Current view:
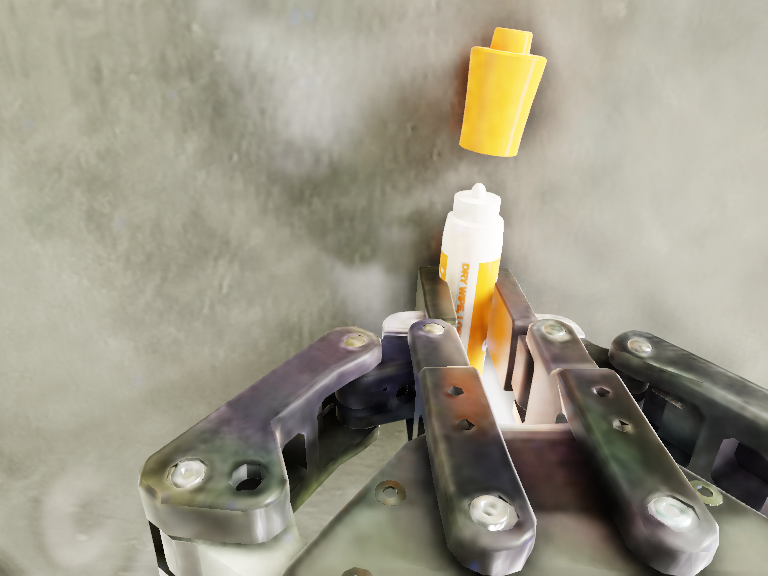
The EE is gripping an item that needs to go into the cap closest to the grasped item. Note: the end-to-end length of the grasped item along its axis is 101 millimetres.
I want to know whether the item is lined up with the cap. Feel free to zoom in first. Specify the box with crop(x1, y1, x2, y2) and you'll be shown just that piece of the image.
crop(400, 120, 600, 320)
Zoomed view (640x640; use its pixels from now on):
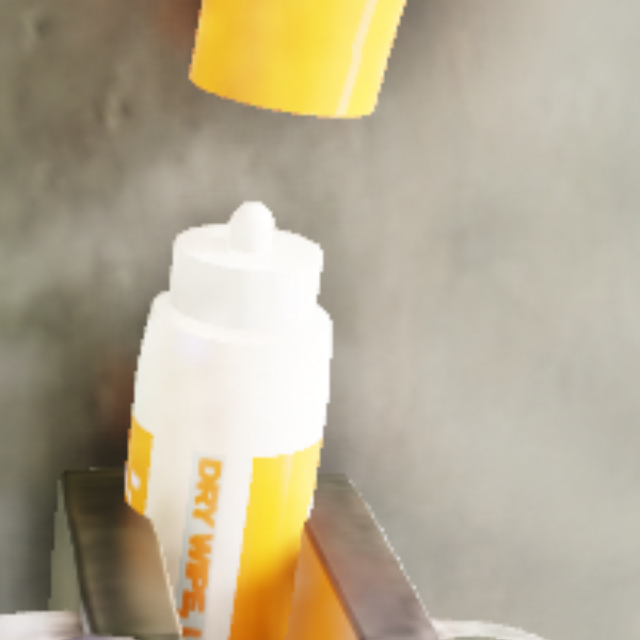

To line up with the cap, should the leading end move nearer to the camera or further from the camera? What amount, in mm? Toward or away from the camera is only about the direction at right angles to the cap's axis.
further, 0.4 mm

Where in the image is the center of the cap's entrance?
[281, 92]

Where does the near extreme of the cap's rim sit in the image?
[277, 108]

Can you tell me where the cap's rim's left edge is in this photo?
[198, 77]

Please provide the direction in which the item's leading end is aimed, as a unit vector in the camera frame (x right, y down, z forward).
[0.04, -0.88, -0.47]

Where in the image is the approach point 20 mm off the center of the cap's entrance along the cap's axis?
[231, 318]

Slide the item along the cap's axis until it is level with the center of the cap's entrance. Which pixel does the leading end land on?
[279, 92]

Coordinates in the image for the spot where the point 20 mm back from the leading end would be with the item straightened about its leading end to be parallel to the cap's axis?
[207, 417]

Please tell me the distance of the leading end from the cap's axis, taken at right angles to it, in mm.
0.4 mm
